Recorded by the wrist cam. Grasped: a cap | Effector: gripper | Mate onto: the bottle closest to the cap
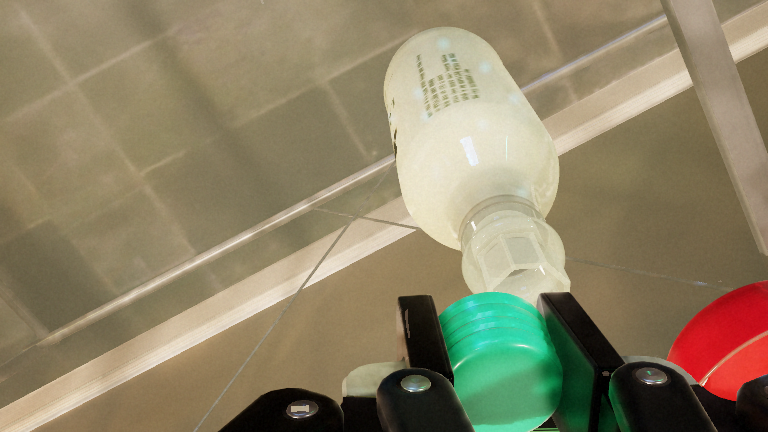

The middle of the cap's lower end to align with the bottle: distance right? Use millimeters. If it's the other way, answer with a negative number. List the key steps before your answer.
Leading end at (486, 339), bottle at (527, 299)
Gap along the axis ≈ 12.7 mm
Pushed straight on, it lands at (477, 306)
Its miss has a component of 50.1 px left
Scale that way ≈ 4.43 px/mm
Offset = 50.1 / 4.43 = 11.3 mm
So: 11.3
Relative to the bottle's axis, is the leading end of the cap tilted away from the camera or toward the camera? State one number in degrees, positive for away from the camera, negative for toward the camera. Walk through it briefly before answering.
If it were straight, the cap would be seen about 37° from end-on
It's seen about 39° from end-on
Its back end leans 39 - 37 = 2° away from the camera, so its leading end points toward the camera
So: -2
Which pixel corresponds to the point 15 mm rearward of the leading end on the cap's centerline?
(499, 386)
